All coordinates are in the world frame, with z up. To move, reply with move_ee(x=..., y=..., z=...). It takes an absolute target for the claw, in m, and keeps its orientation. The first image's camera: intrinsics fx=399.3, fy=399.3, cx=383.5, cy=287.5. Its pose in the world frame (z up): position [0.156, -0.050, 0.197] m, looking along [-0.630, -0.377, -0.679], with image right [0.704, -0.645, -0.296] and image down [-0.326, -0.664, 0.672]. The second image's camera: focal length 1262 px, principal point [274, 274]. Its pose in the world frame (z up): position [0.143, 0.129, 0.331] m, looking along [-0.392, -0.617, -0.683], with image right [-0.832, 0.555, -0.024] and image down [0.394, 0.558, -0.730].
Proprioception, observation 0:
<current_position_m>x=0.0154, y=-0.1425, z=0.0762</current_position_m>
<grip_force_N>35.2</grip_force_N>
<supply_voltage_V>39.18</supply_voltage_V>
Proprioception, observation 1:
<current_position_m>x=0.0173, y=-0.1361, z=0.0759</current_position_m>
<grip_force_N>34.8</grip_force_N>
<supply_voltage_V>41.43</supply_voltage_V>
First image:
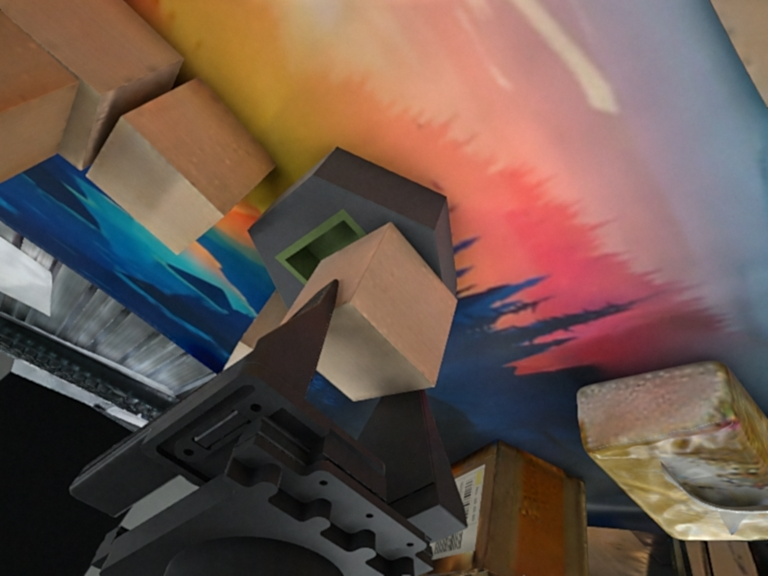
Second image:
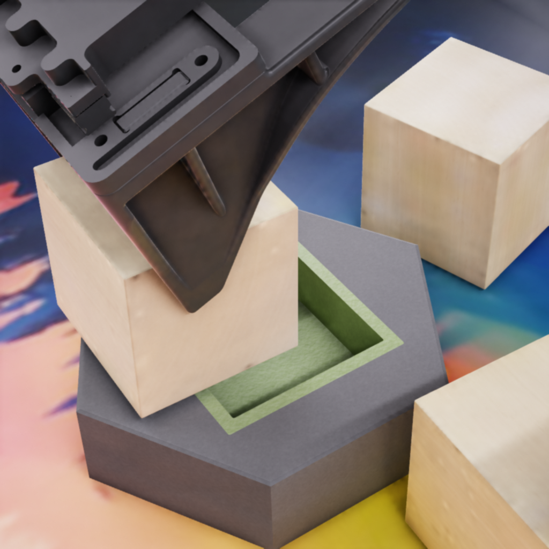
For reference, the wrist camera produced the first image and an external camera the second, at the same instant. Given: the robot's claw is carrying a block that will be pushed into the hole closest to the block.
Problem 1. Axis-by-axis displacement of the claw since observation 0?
x=0.0019, y=0.0064, z=-0.0003
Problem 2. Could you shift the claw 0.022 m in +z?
move_ee(x=0.0173, y=-0.1361, z=0.0979)
